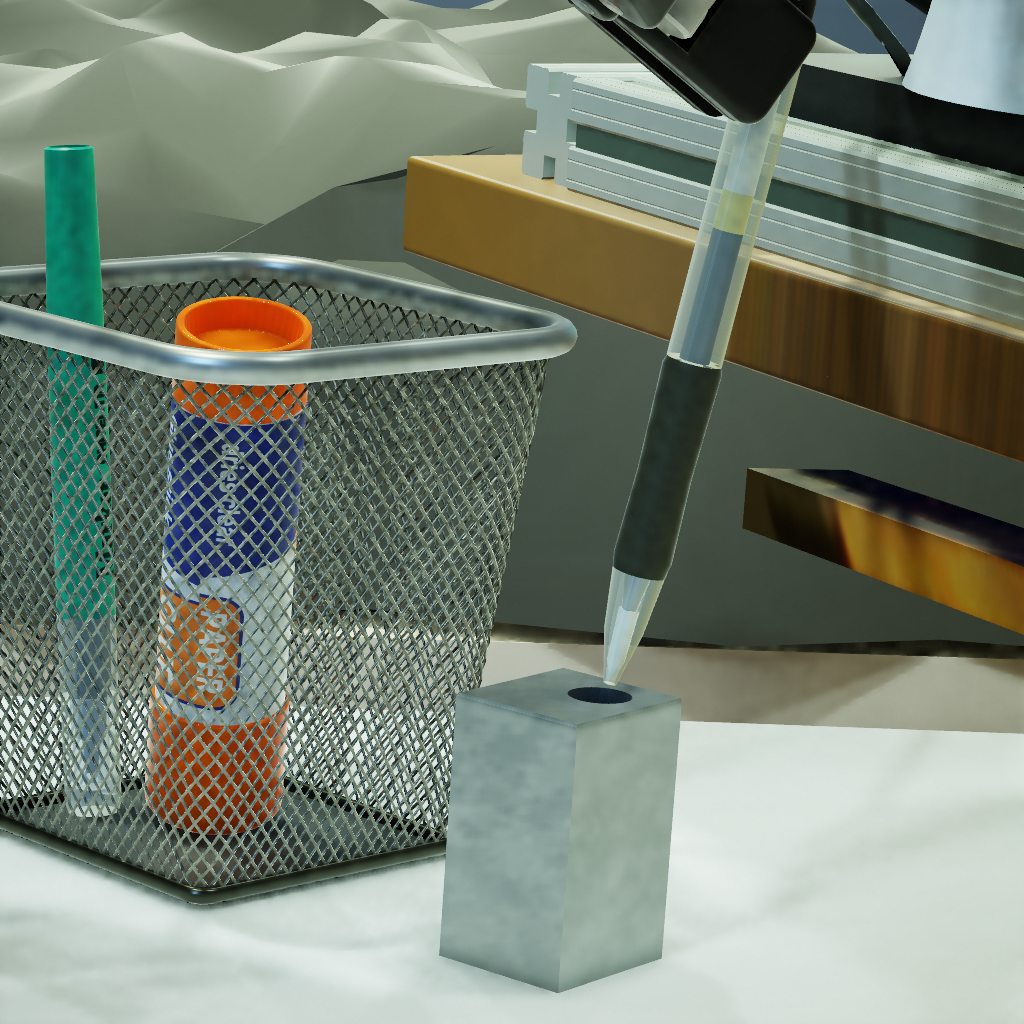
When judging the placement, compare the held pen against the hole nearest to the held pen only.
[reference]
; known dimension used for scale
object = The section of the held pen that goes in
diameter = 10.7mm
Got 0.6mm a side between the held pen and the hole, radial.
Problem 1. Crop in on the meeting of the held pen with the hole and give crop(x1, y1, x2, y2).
crop(470, 500, 720, 750)
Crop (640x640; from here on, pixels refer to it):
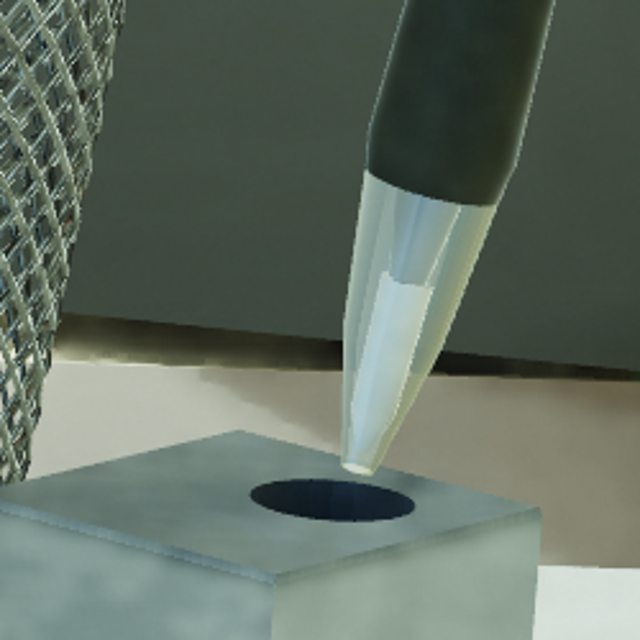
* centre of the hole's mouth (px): [332, 500]
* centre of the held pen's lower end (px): [357, 469]
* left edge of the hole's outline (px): [249, 494]
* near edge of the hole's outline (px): [330, 521]
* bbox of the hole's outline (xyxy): [249, 479, 416, 521]
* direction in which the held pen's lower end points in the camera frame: [-0.24, 0.95, 0.20]
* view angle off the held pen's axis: 77 degrees
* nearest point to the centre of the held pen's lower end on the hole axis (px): [334, 473]
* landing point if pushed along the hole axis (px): [355, 495]
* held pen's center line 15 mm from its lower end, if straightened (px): [373, 264]

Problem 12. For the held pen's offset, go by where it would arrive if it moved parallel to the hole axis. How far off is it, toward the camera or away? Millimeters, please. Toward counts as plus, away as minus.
-2 mm

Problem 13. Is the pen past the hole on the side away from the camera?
Yes

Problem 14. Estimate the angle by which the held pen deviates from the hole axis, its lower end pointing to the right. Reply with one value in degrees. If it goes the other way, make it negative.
-10
